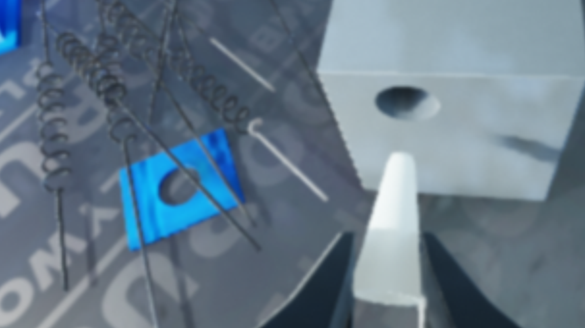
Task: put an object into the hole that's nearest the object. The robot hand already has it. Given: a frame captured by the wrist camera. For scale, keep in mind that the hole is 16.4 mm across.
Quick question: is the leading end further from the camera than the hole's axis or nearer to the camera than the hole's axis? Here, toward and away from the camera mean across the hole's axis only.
further

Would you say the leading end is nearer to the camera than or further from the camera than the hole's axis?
further

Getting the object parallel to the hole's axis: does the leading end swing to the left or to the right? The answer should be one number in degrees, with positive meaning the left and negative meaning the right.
0.3

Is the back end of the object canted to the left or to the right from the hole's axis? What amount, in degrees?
left, 0.3°
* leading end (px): (402, 154)
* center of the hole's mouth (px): (406, 104)
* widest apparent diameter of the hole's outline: 65 px
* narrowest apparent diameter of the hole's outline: 34 px
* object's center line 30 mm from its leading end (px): (387, 282)
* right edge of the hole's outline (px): (439, 108)
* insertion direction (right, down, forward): [0.12, -0.84, 0.54]
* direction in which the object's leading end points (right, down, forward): [0.12, -0.85, 0.51]
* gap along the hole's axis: 1.3 cm
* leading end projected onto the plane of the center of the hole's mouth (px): (407, 109)
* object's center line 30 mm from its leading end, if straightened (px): (388, 281)
